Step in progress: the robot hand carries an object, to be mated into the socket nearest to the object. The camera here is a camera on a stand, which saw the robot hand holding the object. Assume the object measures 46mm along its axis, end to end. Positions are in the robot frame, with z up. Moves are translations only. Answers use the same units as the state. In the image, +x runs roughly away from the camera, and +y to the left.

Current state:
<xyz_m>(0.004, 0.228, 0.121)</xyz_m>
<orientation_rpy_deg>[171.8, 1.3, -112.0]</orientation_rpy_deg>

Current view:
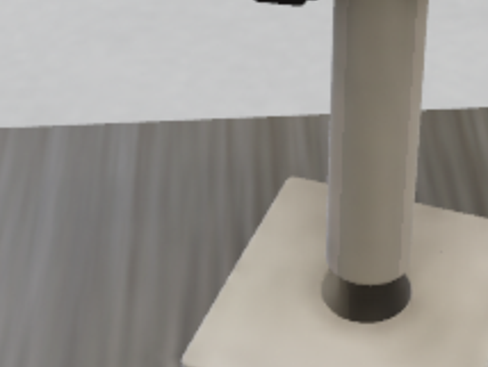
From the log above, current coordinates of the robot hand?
(0.004, 0.228, 0.121)
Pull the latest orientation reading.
[171.8, 1.3, -112.0]
